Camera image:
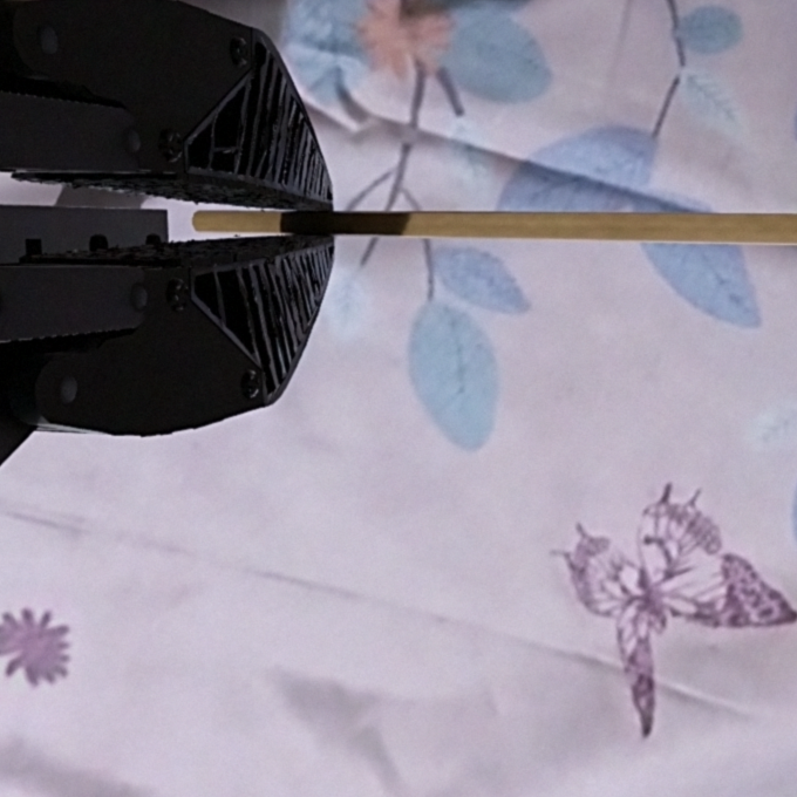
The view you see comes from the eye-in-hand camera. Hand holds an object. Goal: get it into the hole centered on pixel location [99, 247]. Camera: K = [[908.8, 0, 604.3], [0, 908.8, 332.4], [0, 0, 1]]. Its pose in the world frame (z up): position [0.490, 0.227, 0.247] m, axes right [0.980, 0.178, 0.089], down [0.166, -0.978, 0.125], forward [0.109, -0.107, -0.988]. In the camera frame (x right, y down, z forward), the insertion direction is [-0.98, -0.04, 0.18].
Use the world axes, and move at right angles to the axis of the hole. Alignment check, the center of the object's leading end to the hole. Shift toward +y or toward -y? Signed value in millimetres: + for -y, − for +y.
6.1
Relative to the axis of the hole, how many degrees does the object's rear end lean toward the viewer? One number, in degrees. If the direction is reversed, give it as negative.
5
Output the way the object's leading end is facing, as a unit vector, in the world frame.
[-0.92, -0.16, -0.36]
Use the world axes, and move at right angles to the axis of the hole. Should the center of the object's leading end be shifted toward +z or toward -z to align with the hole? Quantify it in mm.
6.1 mm -z
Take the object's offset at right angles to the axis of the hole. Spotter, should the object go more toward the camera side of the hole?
No
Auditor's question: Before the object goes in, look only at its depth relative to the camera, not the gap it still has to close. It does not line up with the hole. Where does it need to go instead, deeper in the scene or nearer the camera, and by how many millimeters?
Deeper in the scene, 6.5 mm
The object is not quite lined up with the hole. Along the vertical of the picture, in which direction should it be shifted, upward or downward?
Downward
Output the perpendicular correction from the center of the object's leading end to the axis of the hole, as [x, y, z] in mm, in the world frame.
[2.8, -6.1, -6.1]
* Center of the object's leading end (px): [197, 221]
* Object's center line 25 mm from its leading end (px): [293, 222]
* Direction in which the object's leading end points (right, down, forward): [-0.96, -0.04, 0.27]
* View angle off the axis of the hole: 50 degrees
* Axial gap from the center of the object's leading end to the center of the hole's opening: 30.9 mm
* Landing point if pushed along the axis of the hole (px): [77, 219]
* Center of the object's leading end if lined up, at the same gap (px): [215, 249]
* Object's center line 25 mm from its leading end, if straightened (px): [299, 223]
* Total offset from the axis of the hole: 9.1 mm
